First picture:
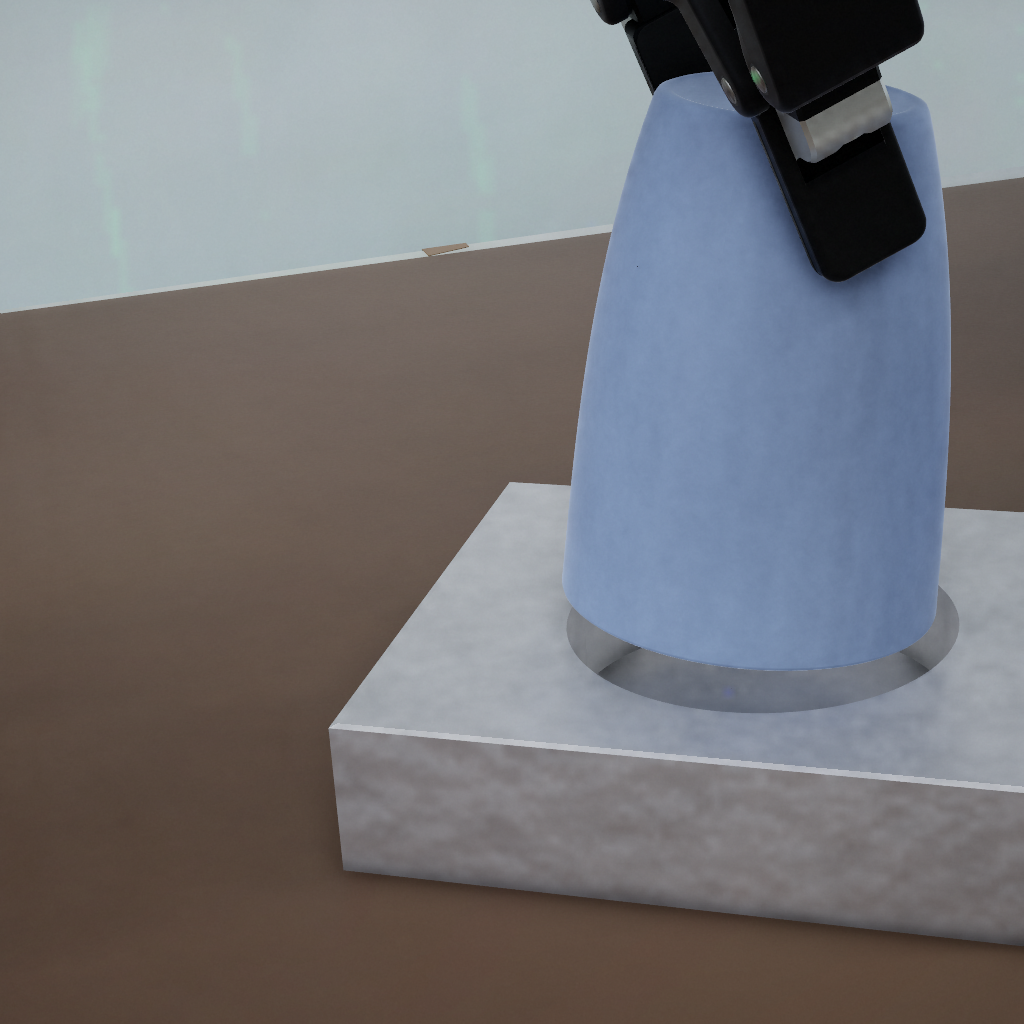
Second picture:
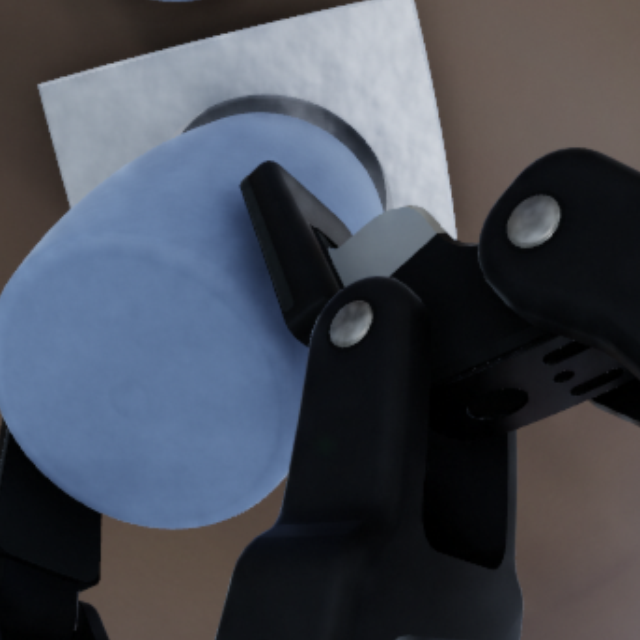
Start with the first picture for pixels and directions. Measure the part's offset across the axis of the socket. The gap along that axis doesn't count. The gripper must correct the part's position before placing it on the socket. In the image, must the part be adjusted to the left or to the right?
To the right
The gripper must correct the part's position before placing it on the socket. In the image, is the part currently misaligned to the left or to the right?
To the left
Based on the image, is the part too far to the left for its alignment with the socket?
Yes
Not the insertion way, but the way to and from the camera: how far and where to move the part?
2.5 mm closer to the camera
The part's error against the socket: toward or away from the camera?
Away
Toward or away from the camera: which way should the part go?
Toward the camera
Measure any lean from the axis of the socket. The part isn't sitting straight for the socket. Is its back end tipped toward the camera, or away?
Away
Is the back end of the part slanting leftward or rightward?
It slants rightward.
